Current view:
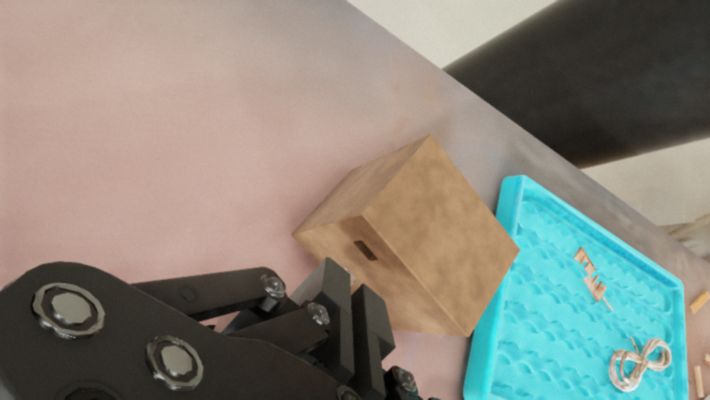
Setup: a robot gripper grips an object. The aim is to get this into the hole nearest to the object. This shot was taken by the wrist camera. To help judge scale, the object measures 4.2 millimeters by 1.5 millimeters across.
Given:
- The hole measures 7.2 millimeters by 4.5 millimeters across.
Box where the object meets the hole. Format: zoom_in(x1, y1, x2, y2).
zoom_in(330, 200, 430, 300)
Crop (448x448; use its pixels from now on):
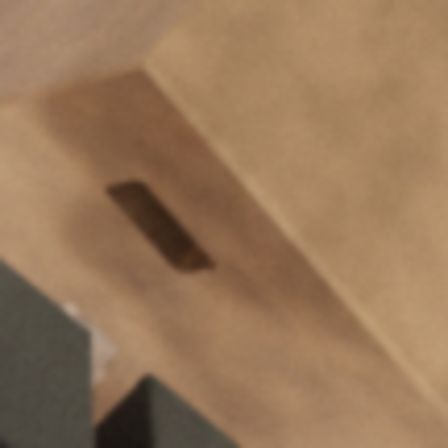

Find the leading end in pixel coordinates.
[89, 325]

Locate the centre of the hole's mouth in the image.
[159, 227]

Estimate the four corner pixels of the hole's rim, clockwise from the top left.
[101, 187], [141, 179], [219, 268], [177, 273]

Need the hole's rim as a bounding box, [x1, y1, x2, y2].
[101, 179, 219, 273]

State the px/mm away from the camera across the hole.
7.4

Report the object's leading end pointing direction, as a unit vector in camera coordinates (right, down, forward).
[0.50, -0.70, 0.50]

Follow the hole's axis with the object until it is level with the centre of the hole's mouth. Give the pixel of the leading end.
[165, 231]

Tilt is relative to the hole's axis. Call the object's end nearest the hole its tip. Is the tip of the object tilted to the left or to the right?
The tip is tilted to the left.

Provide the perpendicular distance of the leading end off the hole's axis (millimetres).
0
